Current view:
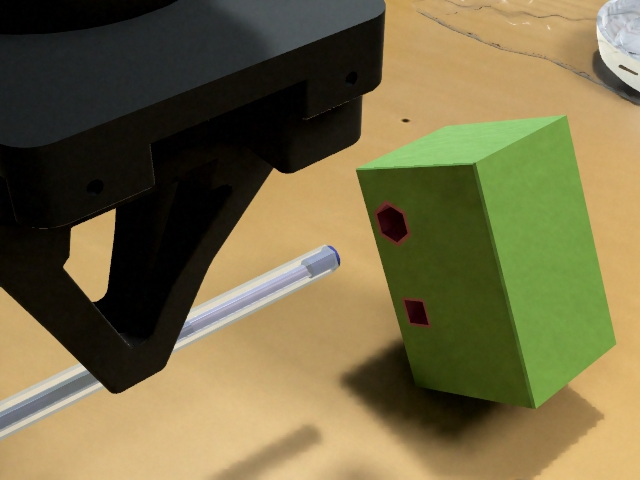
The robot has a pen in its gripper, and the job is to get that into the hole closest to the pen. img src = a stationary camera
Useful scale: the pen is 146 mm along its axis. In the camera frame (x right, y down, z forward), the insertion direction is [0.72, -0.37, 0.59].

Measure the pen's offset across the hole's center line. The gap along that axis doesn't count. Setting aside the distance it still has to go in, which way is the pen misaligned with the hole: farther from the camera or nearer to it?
Farther
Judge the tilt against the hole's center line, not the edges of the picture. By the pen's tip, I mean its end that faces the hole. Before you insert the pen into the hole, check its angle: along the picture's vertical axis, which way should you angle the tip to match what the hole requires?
Up
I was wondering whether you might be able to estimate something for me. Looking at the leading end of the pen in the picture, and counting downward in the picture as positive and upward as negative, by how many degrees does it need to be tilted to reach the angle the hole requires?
-2°
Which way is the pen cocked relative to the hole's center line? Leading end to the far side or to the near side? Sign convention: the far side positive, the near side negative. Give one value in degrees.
-4
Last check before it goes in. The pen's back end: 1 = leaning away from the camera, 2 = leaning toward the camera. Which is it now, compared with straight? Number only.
1
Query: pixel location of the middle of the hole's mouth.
(392, 223)
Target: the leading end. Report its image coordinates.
(332, 254)
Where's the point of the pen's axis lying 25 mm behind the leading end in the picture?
(258, 291)
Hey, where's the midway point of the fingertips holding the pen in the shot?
(126, 366)
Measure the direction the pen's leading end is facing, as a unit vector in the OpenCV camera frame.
[0.77, -0.37, 0.52]
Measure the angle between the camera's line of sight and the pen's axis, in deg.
58 degrees
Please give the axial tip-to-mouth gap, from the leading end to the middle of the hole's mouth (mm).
21.5 mm
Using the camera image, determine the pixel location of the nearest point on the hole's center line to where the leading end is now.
(337, 252)
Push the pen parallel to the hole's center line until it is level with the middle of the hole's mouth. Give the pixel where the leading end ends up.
(387, 225)
